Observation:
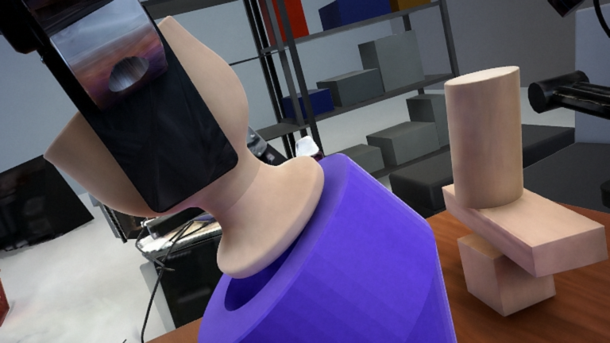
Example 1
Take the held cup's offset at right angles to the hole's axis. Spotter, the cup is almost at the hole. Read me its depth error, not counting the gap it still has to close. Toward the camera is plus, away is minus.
+3.6 mm
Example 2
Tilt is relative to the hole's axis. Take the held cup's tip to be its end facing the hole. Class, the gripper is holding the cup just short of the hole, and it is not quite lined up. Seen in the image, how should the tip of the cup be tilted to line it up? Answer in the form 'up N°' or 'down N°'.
up 2.0°
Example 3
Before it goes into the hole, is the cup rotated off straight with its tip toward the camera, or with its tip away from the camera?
It's rotated with its tip away from the camera.
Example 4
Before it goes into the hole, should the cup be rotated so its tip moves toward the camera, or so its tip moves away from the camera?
It should be rotated so its tip moves toward the camera.
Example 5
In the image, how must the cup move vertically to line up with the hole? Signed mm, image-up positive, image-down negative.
-7.3 mm
